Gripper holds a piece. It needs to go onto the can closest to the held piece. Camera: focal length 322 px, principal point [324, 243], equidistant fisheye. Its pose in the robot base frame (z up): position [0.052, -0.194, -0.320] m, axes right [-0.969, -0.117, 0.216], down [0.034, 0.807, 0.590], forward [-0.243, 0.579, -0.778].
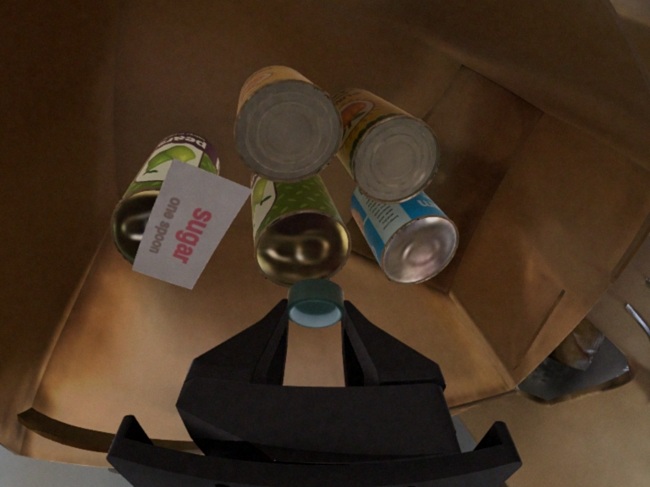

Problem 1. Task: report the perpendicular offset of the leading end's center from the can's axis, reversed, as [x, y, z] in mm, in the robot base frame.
[0.3, -0.3, 0.0]

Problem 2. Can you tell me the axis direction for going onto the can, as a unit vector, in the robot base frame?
[0.00, 0.00, -1.00]

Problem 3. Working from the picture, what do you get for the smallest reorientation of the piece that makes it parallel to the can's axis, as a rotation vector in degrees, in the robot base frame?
[10, -11, 0]

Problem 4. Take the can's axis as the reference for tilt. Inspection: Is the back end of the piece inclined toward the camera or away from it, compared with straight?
The back end is inclined 7° away from the camera.

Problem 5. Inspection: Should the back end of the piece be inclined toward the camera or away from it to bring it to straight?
The back end should be inclined 7° toward the camera.

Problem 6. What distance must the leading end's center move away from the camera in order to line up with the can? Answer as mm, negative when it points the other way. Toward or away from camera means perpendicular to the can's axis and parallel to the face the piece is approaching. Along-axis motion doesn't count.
-0.4

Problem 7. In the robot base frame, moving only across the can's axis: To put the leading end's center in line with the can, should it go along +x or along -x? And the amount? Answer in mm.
+x, 0.3 mm
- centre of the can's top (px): [303, 251]
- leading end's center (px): [315, 295]
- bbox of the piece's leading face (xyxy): [287, 278, 343, 310]
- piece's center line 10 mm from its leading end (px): [315, 312]
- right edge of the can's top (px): [348, 239]
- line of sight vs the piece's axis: 55°
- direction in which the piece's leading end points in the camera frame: [0.00, -0.72, 0.69]
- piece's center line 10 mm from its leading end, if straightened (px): [319, 310]
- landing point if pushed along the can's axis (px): [303, 252]
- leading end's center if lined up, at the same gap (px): [315, 294]
